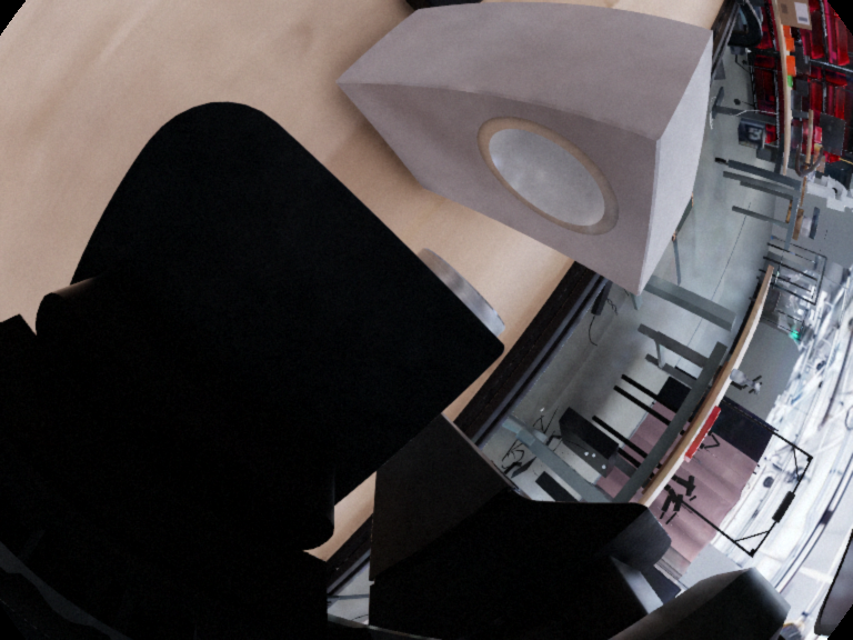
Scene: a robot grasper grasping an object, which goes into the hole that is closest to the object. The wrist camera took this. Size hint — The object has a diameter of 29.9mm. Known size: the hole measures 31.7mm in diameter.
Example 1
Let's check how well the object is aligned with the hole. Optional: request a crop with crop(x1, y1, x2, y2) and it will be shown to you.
crop(390, 100, 670, 380)
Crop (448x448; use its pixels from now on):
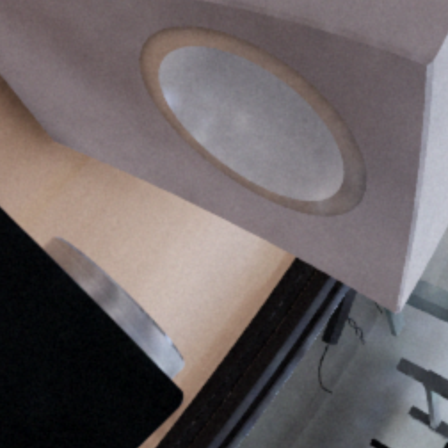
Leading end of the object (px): (119, 300)
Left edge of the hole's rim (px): (159, 66)
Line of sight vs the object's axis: 84°
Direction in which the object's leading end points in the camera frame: [0.70, -0.71, -0.03]
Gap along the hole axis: 30.3 mm
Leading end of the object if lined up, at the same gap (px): (127, 289)
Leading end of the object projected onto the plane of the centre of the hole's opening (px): (222, 162)

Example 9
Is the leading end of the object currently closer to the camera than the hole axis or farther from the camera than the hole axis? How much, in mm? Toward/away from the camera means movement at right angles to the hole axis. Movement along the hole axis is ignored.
15.8 mm farther

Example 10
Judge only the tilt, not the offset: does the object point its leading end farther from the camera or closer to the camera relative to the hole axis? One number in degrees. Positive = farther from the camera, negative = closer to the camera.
0

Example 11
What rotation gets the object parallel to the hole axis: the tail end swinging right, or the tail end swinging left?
Right
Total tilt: 7°
